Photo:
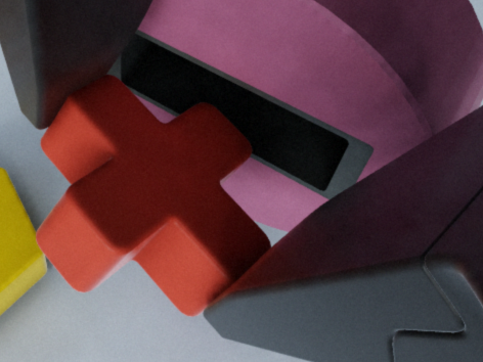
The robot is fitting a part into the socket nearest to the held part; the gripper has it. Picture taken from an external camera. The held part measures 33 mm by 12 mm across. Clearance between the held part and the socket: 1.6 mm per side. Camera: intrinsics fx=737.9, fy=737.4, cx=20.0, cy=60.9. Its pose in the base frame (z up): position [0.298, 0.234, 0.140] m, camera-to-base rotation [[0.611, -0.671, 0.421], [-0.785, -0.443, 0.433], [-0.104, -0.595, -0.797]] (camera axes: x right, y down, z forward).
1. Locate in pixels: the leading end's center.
x=212, y=144

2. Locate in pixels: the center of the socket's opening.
x=221, y=108

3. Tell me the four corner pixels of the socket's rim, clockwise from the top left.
x=121, y=26, x=350, y=141, x=324, y=192, x=120, y=82

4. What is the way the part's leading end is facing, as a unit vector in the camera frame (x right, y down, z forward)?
[0.71, -0.32, 0.63]

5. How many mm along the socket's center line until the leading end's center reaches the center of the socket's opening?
3.8 mm

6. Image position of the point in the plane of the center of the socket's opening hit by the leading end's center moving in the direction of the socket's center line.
x=224, y=126

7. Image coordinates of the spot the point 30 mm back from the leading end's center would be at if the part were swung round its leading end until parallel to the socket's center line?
x=102, y=301

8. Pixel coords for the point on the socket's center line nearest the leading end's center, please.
x=208, y=126

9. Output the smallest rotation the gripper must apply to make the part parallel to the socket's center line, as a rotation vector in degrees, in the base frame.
[0, -23, 8]

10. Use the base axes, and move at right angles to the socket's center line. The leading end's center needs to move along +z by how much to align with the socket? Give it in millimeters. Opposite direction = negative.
4.4

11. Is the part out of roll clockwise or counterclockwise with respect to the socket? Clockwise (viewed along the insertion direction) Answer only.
clockwise

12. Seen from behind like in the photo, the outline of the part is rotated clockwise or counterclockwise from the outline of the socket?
clockwise

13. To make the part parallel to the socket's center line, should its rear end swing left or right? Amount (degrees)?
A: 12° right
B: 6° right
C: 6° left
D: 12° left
A

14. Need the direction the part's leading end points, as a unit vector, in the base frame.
[0.91, -0.14, -0.39]

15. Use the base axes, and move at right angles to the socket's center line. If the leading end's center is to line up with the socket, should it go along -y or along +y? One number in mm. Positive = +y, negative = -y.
1.1

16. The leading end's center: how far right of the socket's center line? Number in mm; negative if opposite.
2.0

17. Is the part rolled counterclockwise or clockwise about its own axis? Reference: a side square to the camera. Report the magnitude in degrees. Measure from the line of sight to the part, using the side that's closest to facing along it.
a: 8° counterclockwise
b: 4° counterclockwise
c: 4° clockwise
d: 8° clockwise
a

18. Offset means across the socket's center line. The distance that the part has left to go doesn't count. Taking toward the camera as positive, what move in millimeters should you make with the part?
4.1 mm

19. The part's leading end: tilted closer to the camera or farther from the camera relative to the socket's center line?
farther

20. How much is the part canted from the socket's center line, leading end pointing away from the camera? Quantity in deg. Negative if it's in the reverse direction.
21

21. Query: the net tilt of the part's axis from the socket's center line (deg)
24°

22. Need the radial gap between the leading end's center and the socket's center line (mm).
4.5 mm
